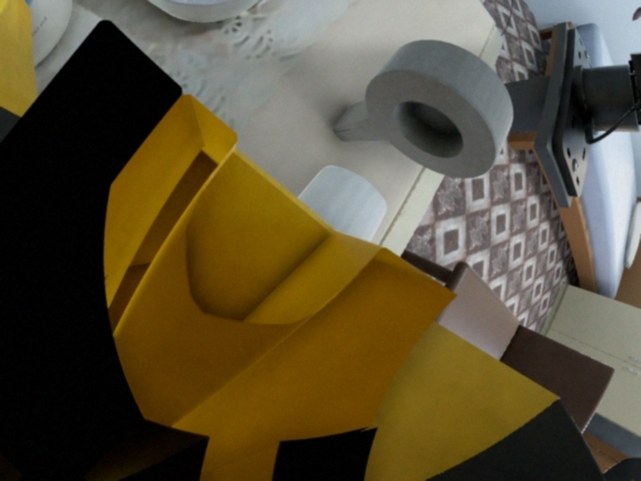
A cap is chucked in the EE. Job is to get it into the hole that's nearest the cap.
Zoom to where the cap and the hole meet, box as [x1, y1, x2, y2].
[310, 70, 520, 280]
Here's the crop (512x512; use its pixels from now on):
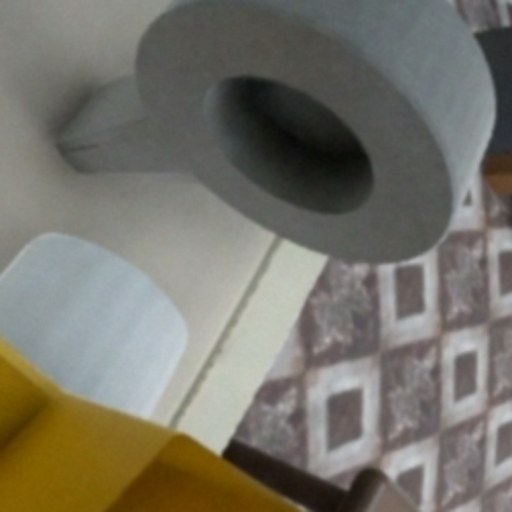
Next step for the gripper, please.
Tilt the cap's back end 5 deg away from the camera, pivoting on its leading end. Move the cap 7.5 mm right and 3.4 mm toward the camera. Then push it straight in.
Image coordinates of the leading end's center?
[110, 290]
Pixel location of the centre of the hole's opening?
[286, 149]
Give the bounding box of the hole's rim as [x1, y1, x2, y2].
[203, 75, 374, 214]
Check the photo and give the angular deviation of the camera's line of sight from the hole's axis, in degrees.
56 deg
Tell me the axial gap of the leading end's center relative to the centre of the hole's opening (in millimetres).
25.4 mm
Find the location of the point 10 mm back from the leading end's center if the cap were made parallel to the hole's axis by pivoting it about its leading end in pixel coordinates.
[58, 366]
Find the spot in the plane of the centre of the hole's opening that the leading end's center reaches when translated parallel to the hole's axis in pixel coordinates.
[223, 125]
